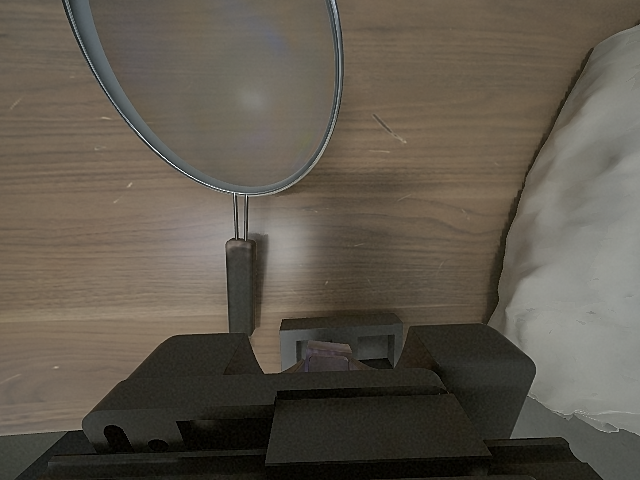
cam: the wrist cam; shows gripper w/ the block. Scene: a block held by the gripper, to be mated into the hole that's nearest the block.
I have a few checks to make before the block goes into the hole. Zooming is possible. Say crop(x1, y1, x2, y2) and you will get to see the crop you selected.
crop(270, 290, 400, 420)
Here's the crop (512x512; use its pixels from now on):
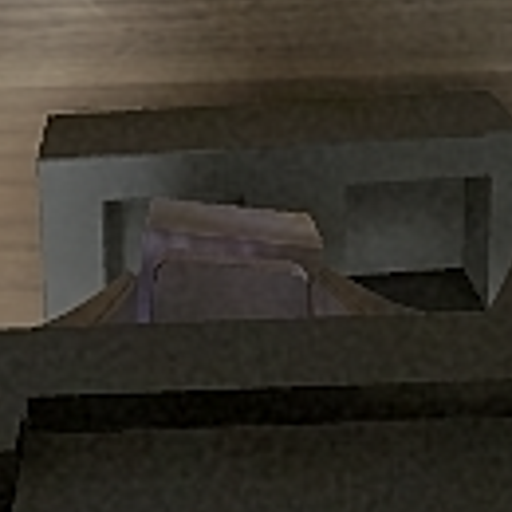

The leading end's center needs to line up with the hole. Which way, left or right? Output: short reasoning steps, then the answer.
Leading end at (223, 293), hole at (179, 265)
Gap along the axis ≈ 19.6 mm
Pushed straight in, it lands at (214, 226)
Its miss has a component of 38.5 px right
Scale that way ≈ 4.52 px/mm
Offset = 38.5 / 4.52 = 8.5 mm
Answer: left

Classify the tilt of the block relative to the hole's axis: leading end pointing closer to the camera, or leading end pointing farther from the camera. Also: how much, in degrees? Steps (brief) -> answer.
If it were straight, the block would be seen about 40° from end-on
It's seen about 20° from end-on
Its tail end leans 40 - 20 = 20° closer to the camera, so its leading end points farther from the camera
Answer: 20° farther

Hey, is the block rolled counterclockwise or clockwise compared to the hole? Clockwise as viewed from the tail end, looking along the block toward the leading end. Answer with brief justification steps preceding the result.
Across its leading end, its midline runs from (143, 284) to (305, 303)
Matched to the hole, that would run from (142, 296) to (305, 291)
So it's rolled about 7° clockwise
Answer: clockwise

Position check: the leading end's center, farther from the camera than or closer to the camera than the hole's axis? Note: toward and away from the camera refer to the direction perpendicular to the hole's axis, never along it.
closer

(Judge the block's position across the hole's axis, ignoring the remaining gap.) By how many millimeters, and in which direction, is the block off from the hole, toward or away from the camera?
8.2 mm toward the camera

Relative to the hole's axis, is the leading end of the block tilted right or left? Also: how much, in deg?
3° right

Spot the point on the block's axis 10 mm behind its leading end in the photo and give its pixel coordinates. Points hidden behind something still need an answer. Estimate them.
(225, 316)

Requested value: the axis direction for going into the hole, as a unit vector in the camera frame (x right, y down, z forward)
[-0.07, -0.11, 0.99]

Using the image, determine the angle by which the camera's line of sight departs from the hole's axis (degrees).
38

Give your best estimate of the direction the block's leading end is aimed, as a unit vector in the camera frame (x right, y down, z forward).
[0.01, 0.22, 0.98]

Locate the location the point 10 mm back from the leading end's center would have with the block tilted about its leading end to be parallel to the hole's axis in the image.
(229, 335)

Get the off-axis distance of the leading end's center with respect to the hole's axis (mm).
11.8
